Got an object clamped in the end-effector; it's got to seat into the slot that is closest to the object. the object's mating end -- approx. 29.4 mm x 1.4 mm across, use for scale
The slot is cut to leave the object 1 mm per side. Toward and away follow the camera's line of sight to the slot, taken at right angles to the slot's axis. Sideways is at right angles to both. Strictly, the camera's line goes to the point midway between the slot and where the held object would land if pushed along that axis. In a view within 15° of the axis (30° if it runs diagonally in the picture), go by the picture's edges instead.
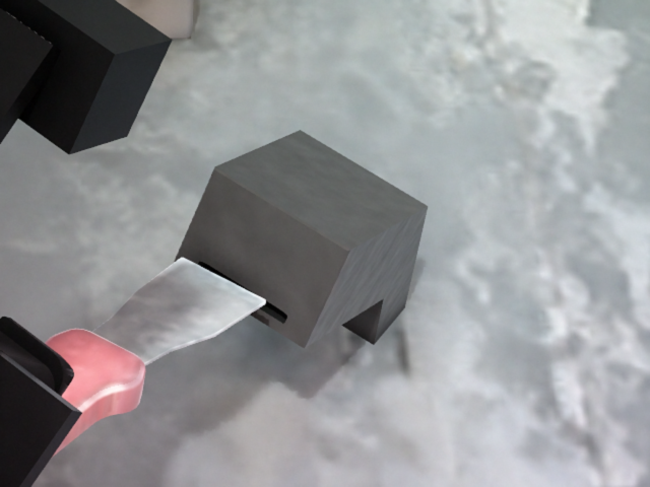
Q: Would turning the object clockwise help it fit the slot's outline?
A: Yes.
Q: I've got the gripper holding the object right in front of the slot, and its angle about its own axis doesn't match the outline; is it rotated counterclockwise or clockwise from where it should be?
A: It's rotated 7° counterclockwise from where it should be.
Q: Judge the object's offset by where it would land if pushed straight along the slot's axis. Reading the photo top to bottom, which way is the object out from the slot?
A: Toward the top
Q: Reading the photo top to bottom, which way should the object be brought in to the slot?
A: Toward the bottom
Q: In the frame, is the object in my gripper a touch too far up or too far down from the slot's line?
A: up
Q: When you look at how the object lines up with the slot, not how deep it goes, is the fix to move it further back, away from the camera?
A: Yes
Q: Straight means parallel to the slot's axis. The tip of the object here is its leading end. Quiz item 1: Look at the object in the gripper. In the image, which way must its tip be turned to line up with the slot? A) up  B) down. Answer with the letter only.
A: B
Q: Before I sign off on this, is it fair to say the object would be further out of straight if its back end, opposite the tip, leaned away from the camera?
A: Yes
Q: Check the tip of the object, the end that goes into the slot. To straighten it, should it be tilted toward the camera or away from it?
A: Away from it
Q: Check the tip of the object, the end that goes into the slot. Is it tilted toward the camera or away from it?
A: Toward the camera
